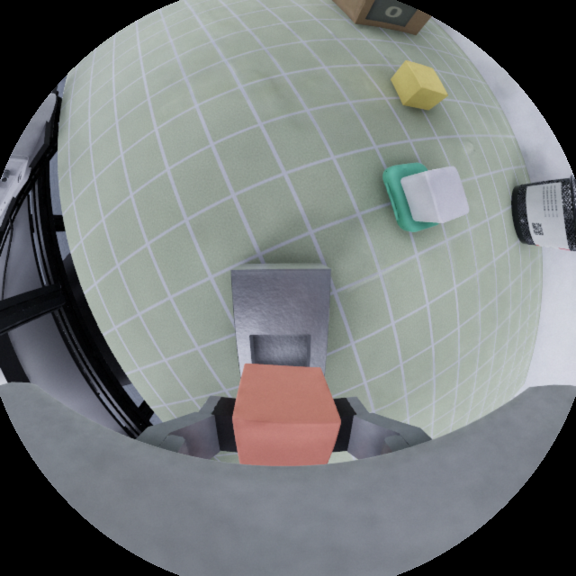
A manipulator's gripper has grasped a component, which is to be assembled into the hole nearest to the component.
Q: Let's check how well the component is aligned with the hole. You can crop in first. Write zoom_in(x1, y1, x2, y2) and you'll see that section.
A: zoom_in(170, 270, 360, 460)
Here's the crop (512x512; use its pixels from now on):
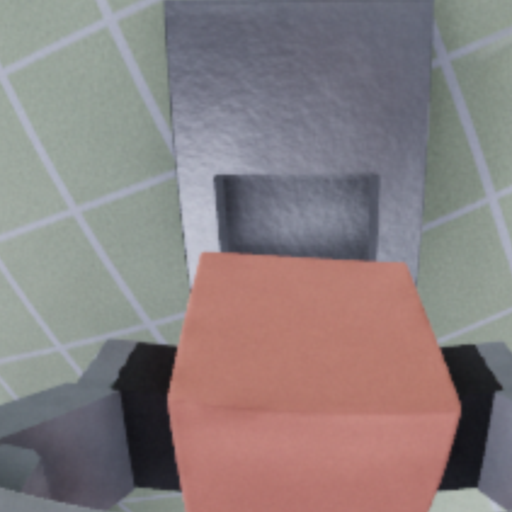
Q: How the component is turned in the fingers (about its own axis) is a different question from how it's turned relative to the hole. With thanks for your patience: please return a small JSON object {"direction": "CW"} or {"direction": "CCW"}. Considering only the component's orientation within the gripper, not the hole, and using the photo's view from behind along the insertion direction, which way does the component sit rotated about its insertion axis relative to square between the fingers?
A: {"direction": "CW"}
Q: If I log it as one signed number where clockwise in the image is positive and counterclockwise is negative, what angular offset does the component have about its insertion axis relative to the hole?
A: 4°
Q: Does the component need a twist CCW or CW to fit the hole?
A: It needs a 4° twist CCW.
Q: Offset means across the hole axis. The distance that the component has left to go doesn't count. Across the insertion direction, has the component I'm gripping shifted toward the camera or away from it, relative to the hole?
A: It has shifted toward the camera.
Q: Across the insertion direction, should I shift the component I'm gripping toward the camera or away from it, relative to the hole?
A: I should shift it away from the camera.
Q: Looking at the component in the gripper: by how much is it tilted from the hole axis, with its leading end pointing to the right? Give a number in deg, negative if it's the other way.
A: 1
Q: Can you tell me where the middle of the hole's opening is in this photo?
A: (298, 246)
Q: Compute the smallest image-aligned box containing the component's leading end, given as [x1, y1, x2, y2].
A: [199, 250, 408, 403]
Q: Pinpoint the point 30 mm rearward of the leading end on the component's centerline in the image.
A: (302, 469)
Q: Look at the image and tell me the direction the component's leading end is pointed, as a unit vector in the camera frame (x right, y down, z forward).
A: [-0.03, -0.20, 0.98]
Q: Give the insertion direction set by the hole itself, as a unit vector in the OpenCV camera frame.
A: [-0.04, -0.21, 0.98]
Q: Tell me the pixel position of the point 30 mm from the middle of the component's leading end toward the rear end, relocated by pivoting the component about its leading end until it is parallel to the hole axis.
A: (304, 470)
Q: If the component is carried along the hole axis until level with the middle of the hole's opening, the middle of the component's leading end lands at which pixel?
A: (297, 239)
